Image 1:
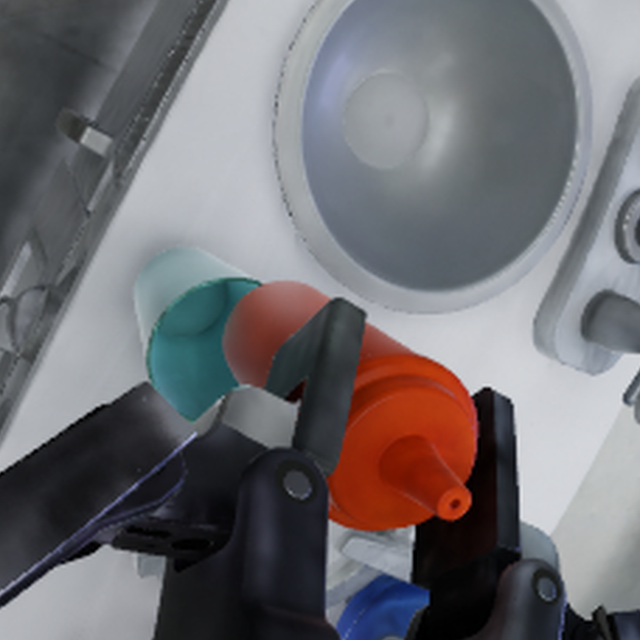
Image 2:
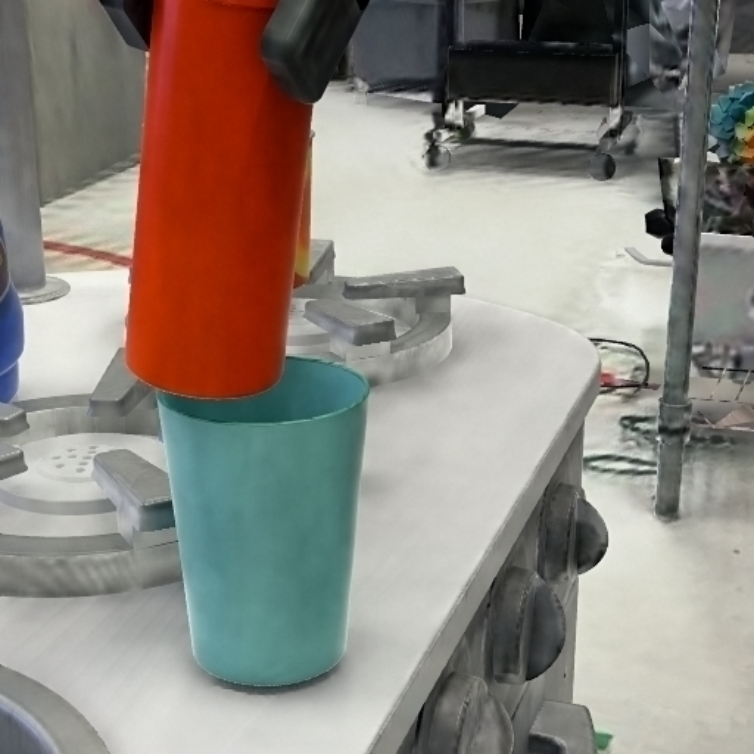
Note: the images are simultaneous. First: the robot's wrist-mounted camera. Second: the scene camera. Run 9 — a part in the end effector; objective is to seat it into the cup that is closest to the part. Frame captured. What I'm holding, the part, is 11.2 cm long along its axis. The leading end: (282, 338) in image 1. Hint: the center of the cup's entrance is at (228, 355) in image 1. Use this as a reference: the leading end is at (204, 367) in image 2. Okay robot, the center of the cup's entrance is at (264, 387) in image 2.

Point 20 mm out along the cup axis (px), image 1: (248, 381)
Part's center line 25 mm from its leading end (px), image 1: (304, 361)
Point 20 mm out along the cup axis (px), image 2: (262, 303)
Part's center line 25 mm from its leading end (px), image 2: (214, 261)
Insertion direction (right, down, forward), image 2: [0.00, 0.95, 0.32]
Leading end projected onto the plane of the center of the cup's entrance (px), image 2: (205, 401)
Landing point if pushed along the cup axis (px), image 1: (273, 329)
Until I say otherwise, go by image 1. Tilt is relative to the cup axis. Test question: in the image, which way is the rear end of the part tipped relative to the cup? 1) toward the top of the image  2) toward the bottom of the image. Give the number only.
1
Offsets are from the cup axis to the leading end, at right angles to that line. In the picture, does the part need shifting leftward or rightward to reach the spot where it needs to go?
It needs shifting leftward.
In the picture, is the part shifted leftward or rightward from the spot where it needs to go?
It's shifted rightward.
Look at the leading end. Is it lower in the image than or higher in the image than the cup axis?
Higher
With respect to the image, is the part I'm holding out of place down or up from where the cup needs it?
up
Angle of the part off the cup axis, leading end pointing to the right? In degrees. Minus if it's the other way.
6
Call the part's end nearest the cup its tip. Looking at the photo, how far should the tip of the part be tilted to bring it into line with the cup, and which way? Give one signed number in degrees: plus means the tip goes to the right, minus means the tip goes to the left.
-6°
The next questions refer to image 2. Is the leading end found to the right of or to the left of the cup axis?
Left
